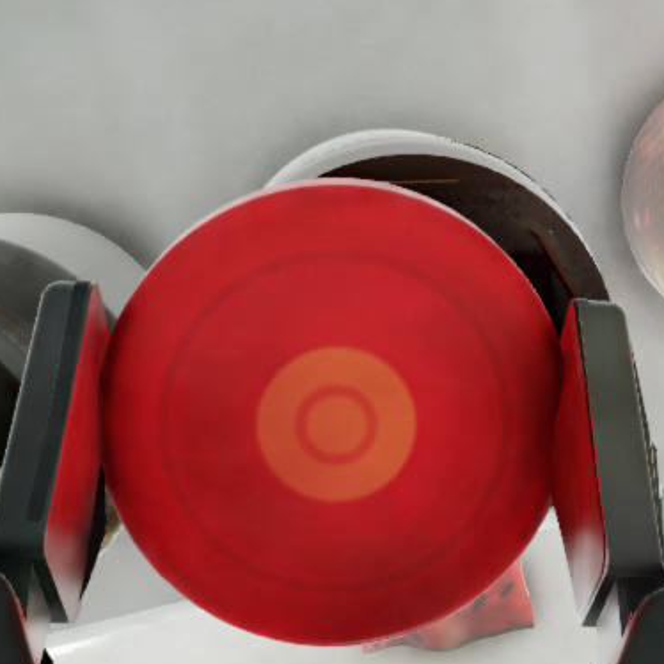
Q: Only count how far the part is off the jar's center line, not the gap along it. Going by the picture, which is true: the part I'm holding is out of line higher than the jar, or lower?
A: lower

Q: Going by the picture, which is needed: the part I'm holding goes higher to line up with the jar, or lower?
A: higher

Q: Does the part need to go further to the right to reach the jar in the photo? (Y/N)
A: Y

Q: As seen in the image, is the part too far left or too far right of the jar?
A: Too far left

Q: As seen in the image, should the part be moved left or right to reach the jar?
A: Right
